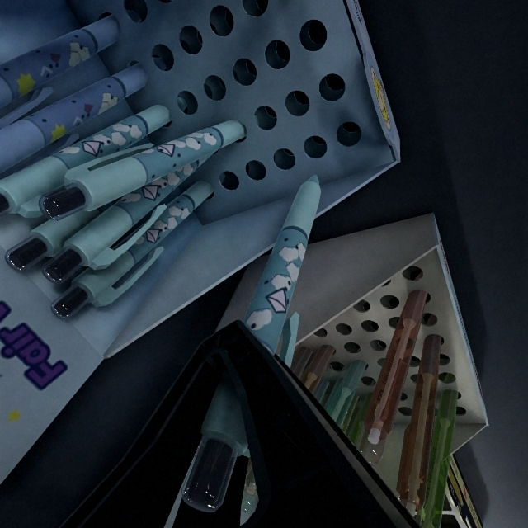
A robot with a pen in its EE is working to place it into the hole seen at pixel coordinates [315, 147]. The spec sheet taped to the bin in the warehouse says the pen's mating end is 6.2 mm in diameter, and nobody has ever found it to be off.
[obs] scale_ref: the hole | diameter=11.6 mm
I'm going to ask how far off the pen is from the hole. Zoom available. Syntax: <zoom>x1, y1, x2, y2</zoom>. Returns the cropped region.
<zoom>250, 110, 370, 230</zoom>
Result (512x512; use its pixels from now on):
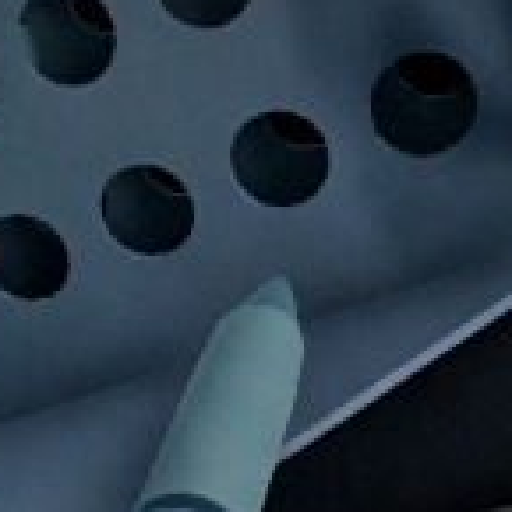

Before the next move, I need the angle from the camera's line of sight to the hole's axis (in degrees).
22°

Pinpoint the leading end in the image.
x=279, y=286

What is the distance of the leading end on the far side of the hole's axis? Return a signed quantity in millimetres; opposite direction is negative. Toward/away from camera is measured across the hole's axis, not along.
6

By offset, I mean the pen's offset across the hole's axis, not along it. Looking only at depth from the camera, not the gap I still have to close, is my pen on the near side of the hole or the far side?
It's on the far side.

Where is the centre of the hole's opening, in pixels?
x=278, y=161

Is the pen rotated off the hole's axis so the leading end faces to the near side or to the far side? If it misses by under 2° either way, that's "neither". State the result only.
neither

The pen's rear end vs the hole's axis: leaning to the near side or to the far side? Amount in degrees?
Far side, 1°

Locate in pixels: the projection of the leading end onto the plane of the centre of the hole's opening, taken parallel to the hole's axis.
x=303, y=220

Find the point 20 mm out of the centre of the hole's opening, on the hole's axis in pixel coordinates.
x=249, y=229

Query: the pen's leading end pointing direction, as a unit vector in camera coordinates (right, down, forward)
[0.26, -0.61, 0.75]
